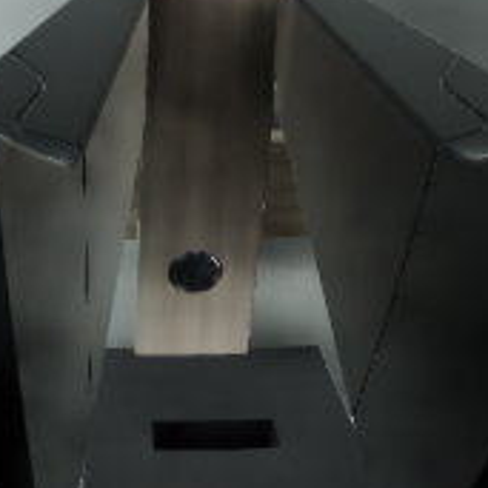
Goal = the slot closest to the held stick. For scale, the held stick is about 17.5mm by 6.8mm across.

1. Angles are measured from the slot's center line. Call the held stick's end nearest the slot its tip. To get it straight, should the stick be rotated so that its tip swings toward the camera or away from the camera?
Toward the camera
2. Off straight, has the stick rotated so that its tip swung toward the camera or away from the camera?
Away from the camera
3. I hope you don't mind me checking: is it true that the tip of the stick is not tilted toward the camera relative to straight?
Yes
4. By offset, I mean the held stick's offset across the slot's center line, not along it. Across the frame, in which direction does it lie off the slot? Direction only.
left
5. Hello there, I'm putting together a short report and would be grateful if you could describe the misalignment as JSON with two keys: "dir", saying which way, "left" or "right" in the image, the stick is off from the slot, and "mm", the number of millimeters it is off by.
{"dir": "left", "mm": 5}
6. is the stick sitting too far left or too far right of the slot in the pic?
too far left
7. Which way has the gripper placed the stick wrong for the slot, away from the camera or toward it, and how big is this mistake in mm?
Away from the camera, 8 mm.
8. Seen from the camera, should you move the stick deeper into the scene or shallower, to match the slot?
Shallower
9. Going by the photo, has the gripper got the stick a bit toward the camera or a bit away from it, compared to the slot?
A bit away from the camera, 8 mm.
